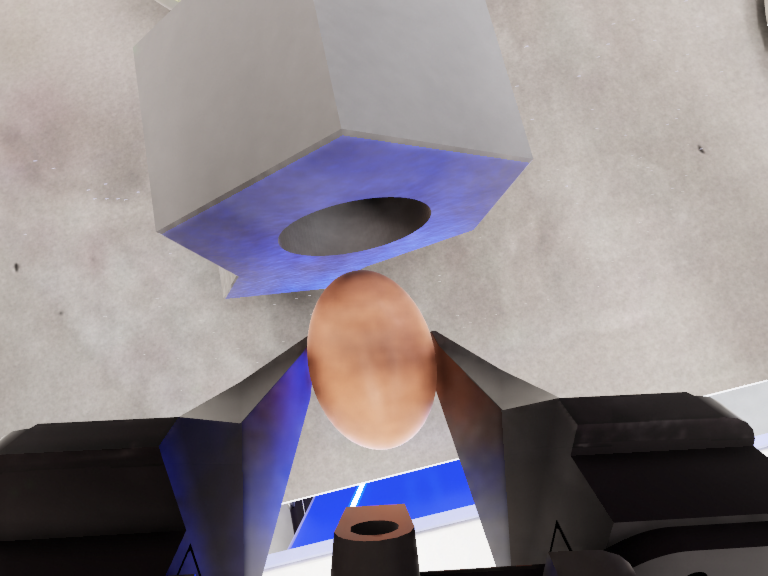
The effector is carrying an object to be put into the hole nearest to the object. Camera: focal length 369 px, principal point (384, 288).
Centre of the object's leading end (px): (353, 270)
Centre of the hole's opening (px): (356, 231)
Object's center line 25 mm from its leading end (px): (368, 342)
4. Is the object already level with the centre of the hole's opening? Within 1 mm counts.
No
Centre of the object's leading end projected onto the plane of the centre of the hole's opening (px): (347, 242)
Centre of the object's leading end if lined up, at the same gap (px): (362, 262)
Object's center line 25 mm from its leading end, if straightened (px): (368, 343)
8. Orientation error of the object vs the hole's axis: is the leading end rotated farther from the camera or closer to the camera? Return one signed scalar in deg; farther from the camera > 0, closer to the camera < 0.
-11
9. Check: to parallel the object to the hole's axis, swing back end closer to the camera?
Yes
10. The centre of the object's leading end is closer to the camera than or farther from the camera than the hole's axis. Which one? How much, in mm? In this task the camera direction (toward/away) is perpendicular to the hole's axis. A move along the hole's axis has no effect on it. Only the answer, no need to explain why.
9.7 mm farther
